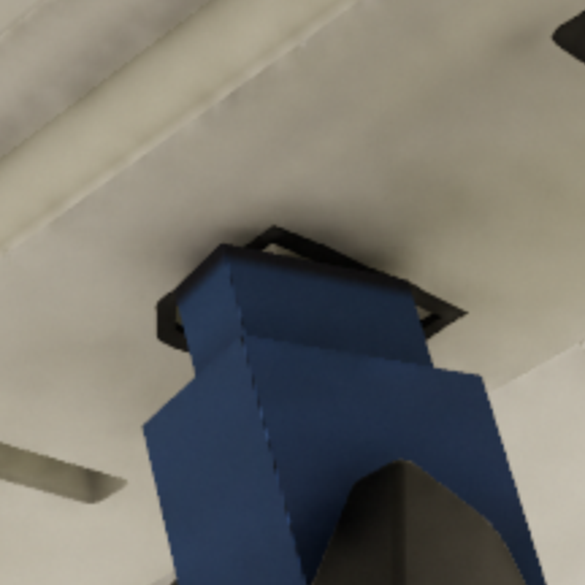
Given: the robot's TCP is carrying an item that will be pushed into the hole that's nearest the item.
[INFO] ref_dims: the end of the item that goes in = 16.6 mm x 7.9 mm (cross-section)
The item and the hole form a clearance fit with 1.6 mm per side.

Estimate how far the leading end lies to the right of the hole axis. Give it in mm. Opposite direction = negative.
-0.6
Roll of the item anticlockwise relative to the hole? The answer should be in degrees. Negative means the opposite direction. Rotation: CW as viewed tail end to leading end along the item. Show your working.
Across its leading end, its midline runs from (189, 274) to (375, 309)
Matched to the hole, that would run from (206, 260) to (358, 321)
So it's rolled about 12° anticlockwise
=> 12
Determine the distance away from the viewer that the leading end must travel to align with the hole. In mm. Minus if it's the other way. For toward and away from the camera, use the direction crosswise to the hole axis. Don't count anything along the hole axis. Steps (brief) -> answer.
Leading end at (285, 292), hole at (300, 319)
Gap along the axis ≈ 2.0 mm
Pushed straight in, it lands at (279, 268)
Its miss has a component of 54.7 px toward the viewer
Scale that way ≈ 6.9 px/mm
Offset = 54.7 / 6.9 = 7.9 mm
=> 7.9
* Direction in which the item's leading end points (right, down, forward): [-0.22, -0.87, 0.44]
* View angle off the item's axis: 60°
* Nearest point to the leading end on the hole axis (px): (306, 342)
